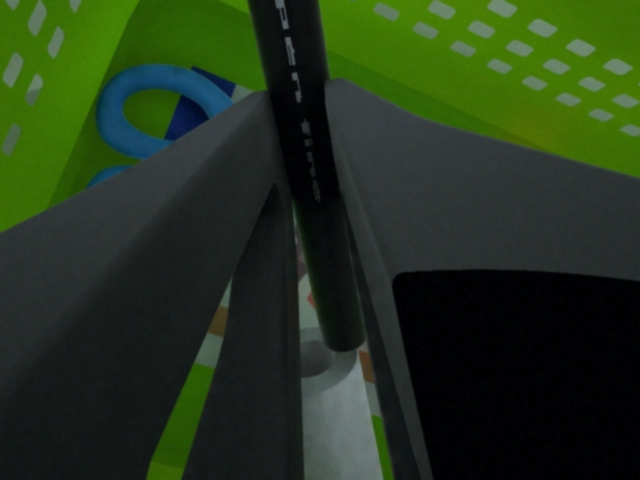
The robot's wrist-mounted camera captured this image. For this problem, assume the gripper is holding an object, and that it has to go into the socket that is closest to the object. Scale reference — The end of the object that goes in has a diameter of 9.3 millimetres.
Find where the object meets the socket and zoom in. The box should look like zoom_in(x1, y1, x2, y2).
zoom_in(210, 190, 480, 460)
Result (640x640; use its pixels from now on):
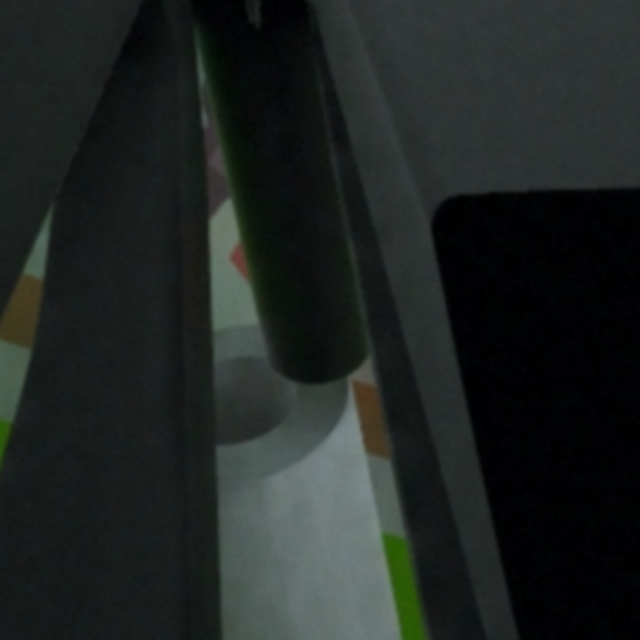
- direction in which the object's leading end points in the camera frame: [0.16, 0.81, 0.56]
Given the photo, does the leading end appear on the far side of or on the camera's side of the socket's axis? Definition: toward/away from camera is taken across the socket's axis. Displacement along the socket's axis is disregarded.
camera's side
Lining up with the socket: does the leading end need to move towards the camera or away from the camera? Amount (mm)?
away, 2.1 mm
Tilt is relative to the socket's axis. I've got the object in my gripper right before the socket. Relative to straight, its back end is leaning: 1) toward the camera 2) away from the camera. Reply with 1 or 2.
1
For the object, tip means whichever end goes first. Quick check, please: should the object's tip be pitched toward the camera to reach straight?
Yes
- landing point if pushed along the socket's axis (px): [329, 392]
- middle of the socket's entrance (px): [235, 398]
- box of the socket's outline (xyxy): [174, 356, 297, 445]
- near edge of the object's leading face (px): [331, 388]
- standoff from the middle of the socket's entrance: 5.0 mm
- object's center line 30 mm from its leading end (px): [265, 53]
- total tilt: 6 deg
